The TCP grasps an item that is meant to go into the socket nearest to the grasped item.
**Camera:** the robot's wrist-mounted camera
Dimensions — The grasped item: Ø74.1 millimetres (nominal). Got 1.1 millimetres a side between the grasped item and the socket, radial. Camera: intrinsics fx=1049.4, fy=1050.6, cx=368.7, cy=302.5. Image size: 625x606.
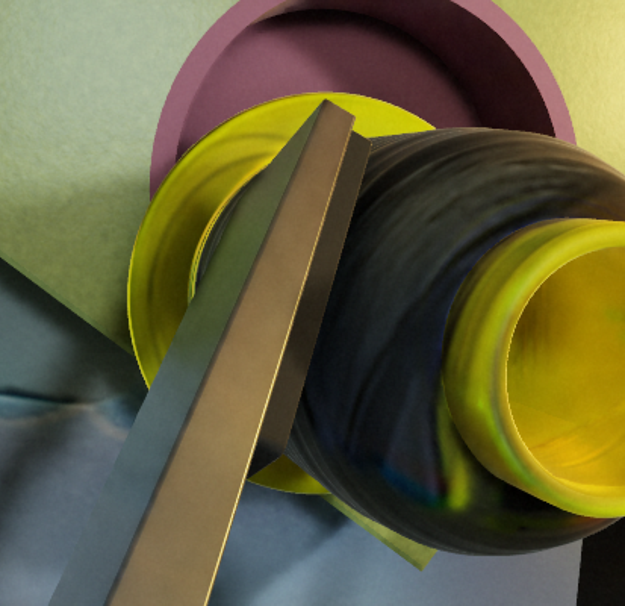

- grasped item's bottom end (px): (331, 295)
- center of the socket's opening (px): (379, 191)
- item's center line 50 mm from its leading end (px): (432, 322)
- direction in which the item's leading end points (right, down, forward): [-0.32, -0.08, 0.95]
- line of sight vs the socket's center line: 19 deg
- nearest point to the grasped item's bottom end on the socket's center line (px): (381, 191)

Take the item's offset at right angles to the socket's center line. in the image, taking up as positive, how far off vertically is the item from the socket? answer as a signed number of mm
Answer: -20.7 mm

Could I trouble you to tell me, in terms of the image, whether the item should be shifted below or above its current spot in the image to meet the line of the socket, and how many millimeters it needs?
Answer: Above, 20.7 mm

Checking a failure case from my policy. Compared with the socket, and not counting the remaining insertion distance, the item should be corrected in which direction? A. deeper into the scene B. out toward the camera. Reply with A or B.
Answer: A

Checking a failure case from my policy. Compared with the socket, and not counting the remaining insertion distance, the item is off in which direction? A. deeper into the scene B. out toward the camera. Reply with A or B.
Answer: B

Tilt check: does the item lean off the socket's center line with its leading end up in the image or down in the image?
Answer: down

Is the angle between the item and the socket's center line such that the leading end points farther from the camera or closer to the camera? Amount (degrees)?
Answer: 0 deg

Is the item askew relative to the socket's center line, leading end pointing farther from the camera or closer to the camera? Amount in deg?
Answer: 0 deg
